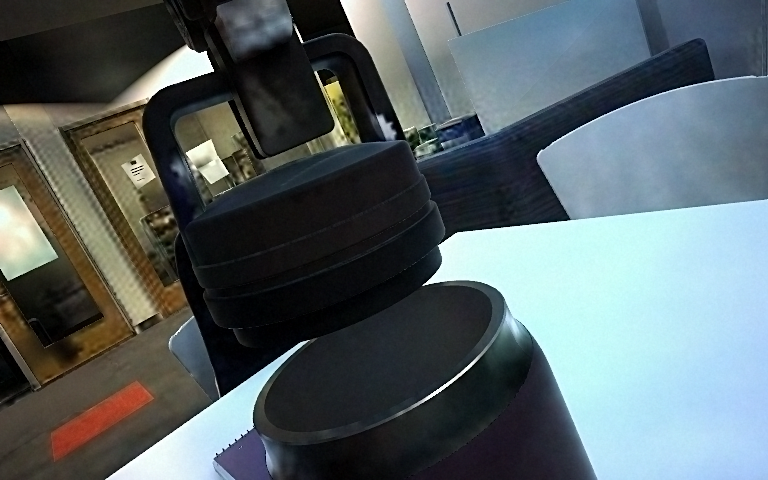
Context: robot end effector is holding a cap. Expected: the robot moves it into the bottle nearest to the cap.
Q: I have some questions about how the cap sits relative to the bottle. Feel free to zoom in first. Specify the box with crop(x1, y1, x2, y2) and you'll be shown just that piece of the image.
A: crop(150, 10, 620, 480)
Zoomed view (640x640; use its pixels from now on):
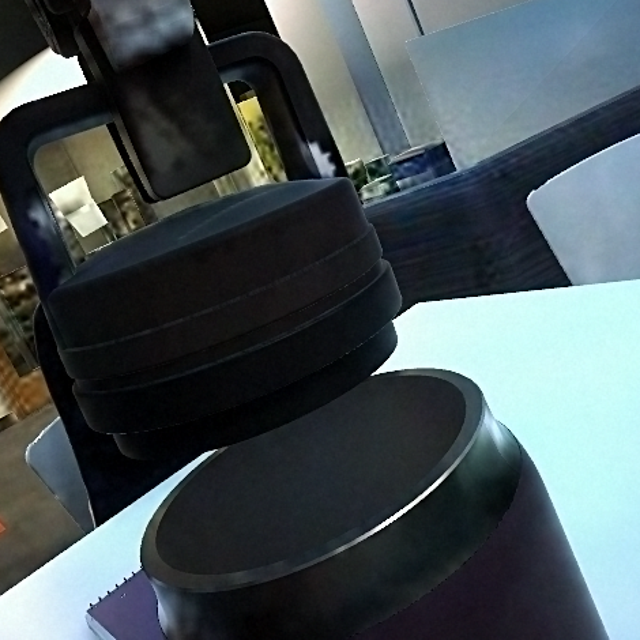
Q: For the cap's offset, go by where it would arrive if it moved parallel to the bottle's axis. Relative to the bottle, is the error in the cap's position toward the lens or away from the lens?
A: Away from the lens
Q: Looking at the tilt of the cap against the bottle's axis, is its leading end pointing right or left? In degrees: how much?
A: Left, 4°
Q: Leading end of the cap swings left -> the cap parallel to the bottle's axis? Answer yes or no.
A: No
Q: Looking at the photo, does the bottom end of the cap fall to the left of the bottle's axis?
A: Yes
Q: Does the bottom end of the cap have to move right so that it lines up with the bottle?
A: Yes
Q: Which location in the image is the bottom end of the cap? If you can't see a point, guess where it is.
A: [258, 383]
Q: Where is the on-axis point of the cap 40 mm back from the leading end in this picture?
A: [194, 224]
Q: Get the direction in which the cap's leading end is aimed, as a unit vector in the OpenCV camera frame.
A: [0.34, 0.92, 0.21]
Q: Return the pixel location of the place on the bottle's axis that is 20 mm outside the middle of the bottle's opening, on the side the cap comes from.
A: [267, 377]
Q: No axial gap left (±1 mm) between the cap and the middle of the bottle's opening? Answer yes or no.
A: No
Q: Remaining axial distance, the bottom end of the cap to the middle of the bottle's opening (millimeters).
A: 13 mm
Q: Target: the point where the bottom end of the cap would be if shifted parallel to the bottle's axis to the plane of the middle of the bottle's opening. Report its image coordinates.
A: [282, 431]
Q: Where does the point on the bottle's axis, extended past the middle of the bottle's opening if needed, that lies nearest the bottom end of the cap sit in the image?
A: [281, 405]
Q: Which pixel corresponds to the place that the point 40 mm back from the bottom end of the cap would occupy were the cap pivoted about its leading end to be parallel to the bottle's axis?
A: [181, 229]
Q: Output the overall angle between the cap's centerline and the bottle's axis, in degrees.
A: 4°
